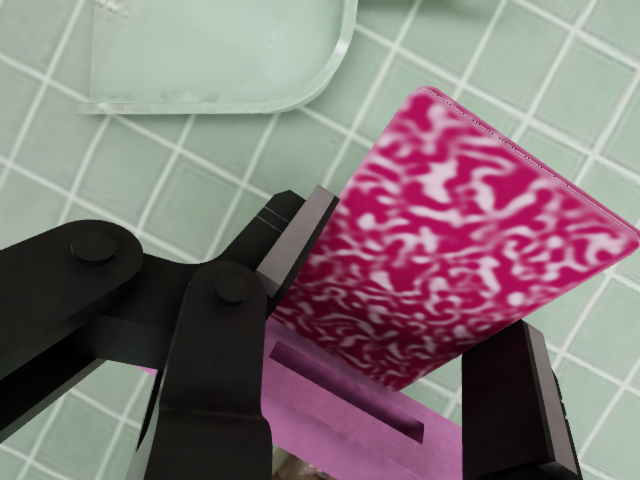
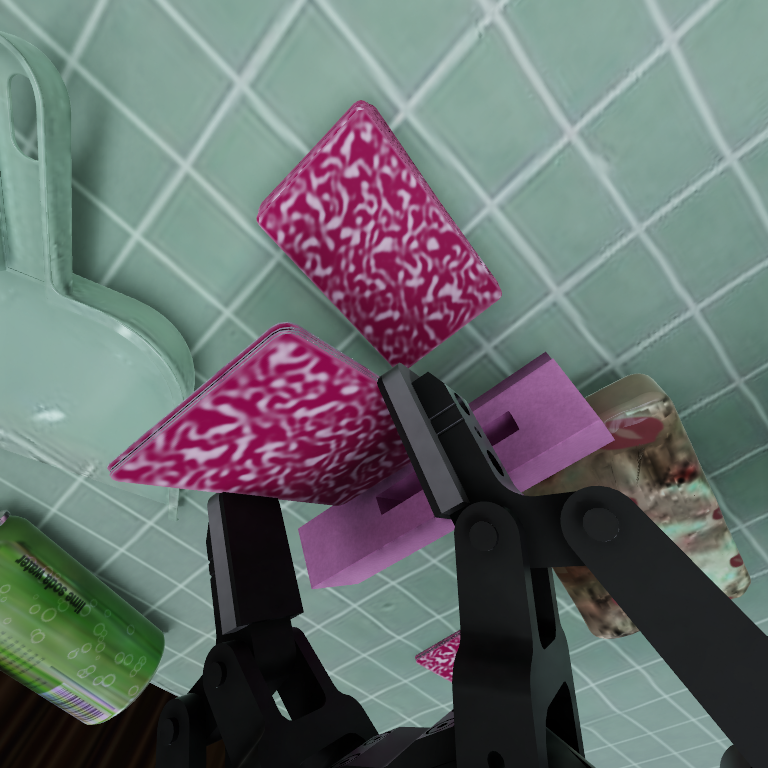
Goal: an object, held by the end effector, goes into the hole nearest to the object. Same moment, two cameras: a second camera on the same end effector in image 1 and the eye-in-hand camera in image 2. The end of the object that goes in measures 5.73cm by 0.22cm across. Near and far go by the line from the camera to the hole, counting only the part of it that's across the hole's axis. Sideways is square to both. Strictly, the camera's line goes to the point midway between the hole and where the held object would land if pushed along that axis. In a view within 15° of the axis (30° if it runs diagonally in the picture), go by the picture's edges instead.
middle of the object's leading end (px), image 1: [328, 350]
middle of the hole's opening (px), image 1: [348, 391]
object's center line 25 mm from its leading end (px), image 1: [366, 317]
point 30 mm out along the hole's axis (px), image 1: [394, 351]
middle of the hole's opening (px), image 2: [441, 465]
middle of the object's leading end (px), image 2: [397, 468]
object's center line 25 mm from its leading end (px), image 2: [360, 457]
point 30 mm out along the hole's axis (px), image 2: [397, 451]
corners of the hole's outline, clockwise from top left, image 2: [375, 496], [508, 410], [520, 428], [381, 515]
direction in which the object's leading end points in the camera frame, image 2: [0.52, 0.31, 0.80]
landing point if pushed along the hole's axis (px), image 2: [407, 470]
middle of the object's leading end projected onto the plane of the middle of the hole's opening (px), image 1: [320, 359]

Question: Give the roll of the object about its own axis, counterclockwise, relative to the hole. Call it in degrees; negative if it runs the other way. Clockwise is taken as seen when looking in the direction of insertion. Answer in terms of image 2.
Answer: 0

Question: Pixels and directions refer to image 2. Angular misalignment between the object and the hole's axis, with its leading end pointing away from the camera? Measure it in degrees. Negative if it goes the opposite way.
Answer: 4

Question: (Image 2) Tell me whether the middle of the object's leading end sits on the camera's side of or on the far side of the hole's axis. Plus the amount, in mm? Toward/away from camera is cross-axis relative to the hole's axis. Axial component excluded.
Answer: 13.8 mm to the far side

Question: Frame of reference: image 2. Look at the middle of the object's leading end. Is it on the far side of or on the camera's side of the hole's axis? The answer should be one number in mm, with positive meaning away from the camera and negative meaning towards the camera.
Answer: 13.8

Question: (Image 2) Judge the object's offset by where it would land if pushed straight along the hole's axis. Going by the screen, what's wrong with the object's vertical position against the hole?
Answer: It's low

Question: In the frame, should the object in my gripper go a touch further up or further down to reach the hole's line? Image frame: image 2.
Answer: up
